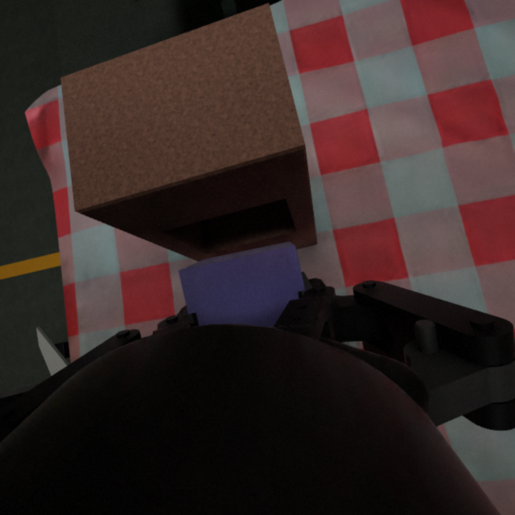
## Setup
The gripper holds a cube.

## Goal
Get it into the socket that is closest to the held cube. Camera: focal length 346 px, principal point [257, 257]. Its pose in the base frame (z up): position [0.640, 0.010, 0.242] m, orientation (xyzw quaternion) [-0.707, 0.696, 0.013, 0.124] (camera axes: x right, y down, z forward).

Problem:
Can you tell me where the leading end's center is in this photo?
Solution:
[242, 253]
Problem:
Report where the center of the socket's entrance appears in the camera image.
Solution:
[238, 231]
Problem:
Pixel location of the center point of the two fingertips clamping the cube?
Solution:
[254, 303]
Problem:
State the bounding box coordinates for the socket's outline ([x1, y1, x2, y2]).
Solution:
[161, 198, 297, 254]
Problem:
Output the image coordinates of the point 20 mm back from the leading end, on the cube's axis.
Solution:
[250, 292]
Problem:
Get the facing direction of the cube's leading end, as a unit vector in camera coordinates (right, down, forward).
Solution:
[-0.21, -0.98, -0.06]
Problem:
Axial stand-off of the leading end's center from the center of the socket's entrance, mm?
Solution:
10.0 mm
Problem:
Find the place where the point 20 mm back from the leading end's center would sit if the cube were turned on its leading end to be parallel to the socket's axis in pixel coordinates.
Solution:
[250, 292]
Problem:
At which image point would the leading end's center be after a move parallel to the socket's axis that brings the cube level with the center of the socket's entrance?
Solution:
[238, 233]
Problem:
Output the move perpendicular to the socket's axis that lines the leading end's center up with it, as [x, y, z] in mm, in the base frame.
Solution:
[0.3, -1.2, 3.9]
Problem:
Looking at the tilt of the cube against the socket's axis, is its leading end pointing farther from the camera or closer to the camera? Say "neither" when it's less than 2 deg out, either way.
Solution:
closer
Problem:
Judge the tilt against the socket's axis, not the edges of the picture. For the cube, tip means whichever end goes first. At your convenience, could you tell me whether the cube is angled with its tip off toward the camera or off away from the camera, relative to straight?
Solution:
Toward
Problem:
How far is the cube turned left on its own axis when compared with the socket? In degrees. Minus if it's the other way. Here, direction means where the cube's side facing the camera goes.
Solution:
-5
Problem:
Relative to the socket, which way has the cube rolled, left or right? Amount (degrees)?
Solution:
5 deg right
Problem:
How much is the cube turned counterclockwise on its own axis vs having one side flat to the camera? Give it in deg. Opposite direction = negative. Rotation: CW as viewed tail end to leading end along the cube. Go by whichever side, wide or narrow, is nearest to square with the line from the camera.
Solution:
6
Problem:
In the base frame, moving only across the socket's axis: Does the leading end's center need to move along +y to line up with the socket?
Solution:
no
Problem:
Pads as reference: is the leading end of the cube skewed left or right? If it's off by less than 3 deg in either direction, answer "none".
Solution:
none
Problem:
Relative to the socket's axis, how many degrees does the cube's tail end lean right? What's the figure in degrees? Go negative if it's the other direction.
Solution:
1
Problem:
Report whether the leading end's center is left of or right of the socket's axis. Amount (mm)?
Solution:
0.4 mm left
